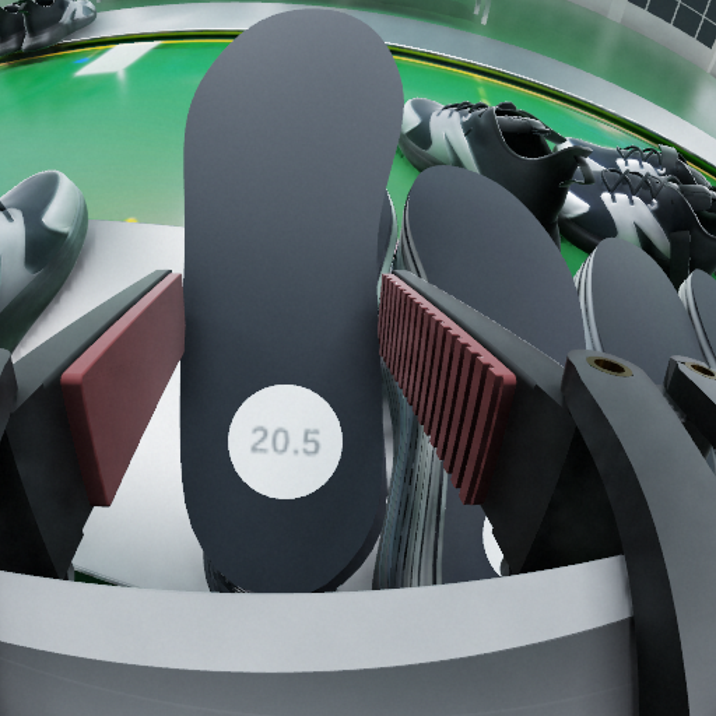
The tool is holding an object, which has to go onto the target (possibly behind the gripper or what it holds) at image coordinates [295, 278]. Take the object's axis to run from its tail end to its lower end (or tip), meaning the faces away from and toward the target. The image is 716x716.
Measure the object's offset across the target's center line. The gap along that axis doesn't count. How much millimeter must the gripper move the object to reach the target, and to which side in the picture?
6 mm to the right
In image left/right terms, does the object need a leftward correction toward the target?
No
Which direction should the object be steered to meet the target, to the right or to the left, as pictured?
It should be steered to the right.
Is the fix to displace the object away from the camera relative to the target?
Yes
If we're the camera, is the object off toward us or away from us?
toward us
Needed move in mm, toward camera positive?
-5 mm
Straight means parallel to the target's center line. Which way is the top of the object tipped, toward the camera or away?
toward
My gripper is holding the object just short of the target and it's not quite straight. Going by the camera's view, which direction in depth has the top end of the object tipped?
Toward the camera
